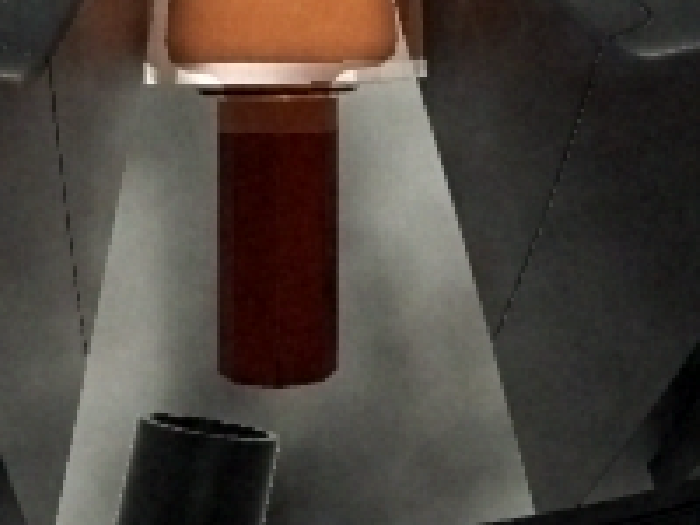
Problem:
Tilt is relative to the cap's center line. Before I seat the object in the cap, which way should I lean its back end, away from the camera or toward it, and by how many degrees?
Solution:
Away from the camera, by 14 degrees.
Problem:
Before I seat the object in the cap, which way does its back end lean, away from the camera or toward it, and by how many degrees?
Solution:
Toward the camera, by 14 degrees.
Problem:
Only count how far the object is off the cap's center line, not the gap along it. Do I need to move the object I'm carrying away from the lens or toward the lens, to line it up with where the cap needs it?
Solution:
I need to move it away from the lens.
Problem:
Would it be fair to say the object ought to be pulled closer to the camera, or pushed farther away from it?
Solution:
pushed
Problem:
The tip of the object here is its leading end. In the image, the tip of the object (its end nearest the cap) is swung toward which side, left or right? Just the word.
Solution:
right
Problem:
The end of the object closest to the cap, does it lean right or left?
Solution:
It leans right.
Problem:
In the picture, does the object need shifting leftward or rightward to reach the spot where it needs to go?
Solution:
It needs shifting leftward.
